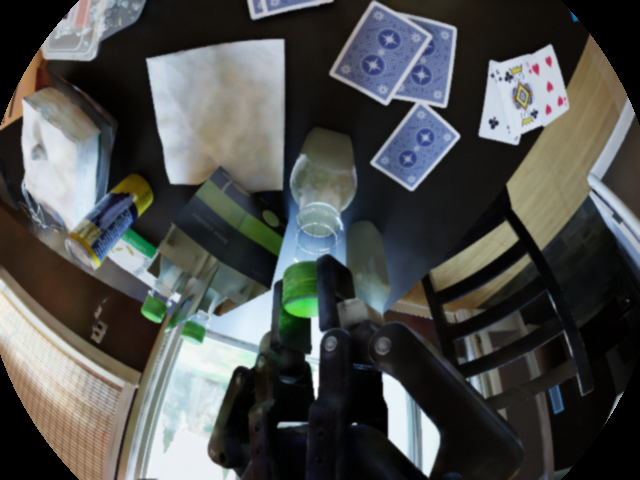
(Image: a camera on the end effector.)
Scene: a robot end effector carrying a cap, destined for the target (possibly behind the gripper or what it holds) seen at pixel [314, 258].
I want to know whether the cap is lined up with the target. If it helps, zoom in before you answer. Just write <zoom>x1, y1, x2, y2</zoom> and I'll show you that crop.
<zoom>250, 220, 360, 330</zoom>
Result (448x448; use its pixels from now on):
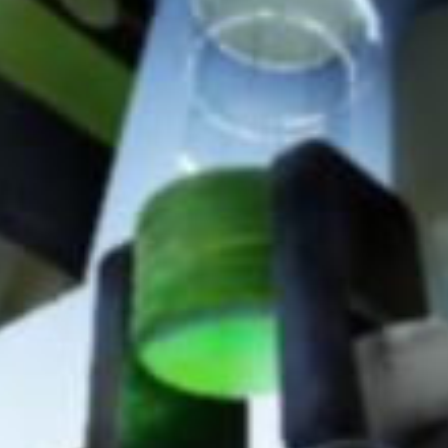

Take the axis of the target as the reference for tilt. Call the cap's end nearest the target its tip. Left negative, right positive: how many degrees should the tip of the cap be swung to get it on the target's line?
8°

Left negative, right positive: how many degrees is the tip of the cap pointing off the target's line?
-8°

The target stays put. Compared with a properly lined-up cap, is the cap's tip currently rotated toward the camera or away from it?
The tip is rotated 3° toward the camera.

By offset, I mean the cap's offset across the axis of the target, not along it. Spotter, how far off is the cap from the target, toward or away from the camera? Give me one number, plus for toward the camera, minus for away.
-9.9 mm

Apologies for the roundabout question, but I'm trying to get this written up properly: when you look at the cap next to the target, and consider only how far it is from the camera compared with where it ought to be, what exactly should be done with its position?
Move it closer to the camera
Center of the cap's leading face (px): x=238, y=228
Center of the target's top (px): x=261, y=155
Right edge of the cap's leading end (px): x=341, y=229
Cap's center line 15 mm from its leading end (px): x=243, y=334
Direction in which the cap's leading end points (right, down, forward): [-0.06, -0.72, 0.69]
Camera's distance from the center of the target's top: 11.3 cm
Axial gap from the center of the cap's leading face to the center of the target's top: 3.5 mm
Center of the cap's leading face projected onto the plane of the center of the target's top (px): x=241, y=207
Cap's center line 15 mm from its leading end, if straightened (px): x=225, y=329
